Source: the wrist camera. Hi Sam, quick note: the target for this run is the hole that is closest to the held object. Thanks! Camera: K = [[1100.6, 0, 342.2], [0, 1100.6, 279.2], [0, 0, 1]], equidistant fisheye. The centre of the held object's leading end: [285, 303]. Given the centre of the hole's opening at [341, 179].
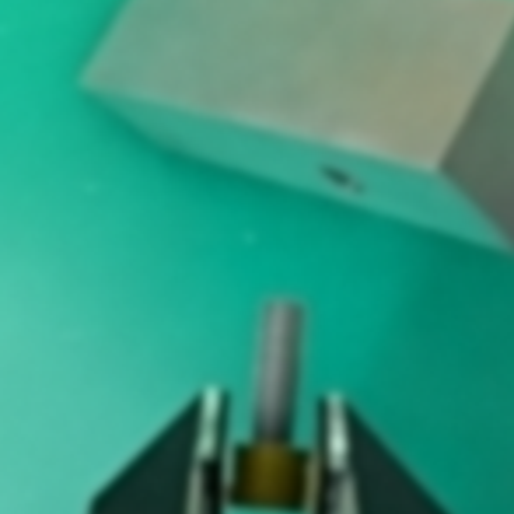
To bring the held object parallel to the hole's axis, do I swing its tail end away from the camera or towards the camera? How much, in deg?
Away, 6°
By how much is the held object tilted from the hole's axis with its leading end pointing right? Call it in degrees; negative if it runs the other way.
-23
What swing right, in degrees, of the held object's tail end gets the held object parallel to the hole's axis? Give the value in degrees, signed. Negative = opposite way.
-23
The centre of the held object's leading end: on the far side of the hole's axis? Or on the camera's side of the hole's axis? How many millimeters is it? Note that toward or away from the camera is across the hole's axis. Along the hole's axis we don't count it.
Can't tell exactly from this view: probably between 8.0 mm to the camera's side and 6.0 mm to the far side. I'd look again from closer, or from another side.
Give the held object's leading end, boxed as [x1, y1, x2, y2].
[263, 298, 306, 307]
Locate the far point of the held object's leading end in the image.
[283, 306]
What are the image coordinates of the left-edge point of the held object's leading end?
[263, 300]
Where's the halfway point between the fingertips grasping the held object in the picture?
[267, 470]
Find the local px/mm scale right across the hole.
5.2
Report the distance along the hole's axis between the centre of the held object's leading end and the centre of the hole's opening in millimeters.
26.8 mm
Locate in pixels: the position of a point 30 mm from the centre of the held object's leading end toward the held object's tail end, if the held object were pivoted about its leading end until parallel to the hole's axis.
[207, 445]
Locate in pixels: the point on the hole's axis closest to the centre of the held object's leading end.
[274, 300]
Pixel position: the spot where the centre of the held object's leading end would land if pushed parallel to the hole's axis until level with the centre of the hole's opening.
[353, 178]
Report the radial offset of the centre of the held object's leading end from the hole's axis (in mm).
5.5 mm
